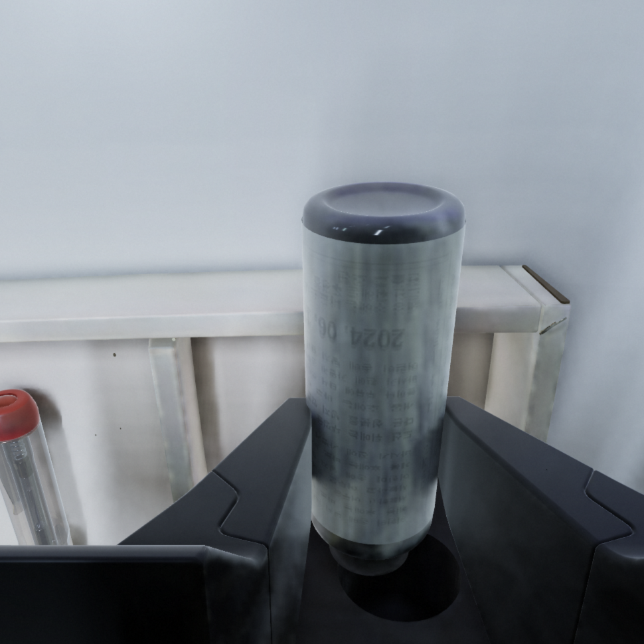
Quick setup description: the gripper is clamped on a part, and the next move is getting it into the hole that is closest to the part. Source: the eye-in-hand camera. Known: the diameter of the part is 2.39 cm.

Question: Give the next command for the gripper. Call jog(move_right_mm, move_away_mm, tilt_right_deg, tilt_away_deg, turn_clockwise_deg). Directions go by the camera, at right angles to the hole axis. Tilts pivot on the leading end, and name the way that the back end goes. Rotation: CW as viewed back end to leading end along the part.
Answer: jog(6.1, 0.3, -1, 1, 0)
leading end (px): [368, 543]
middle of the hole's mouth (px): [398, 569]
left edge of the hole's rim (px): [337, 564]
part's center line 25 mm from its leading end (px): [372, 444]
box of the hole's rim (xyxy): [337, 525, 461, 621]
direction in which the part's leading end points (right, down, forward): [0.04, 0.87, 0.49]
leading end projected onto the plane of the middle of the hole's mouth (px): [368, 568]
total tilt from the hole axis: 1.7°
